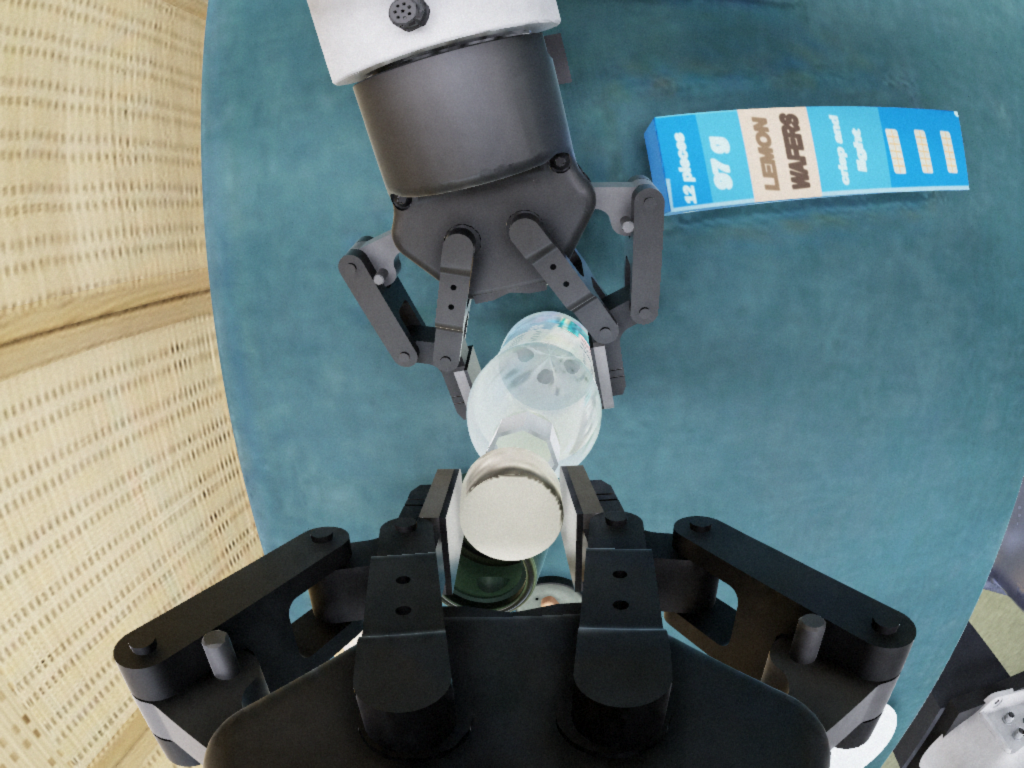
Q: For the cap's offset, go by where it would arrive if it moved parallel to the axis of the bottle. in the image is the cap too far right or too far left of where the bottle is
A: too far left

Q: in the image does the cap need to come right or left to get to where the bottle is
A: right

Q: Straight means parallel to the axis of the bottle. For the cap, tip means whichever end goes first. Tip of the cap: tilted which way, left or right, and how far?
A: 8° to the left

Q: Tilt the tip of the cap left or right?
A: Right

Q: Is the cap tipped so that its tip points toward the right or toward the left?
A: Its tip points toward the left.

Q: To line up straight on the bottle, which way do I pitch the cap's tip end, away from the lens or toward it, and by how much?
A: Toward the lens, 3°

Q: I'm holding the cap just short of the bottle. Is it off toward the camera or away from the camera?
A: It's off away from the camera.
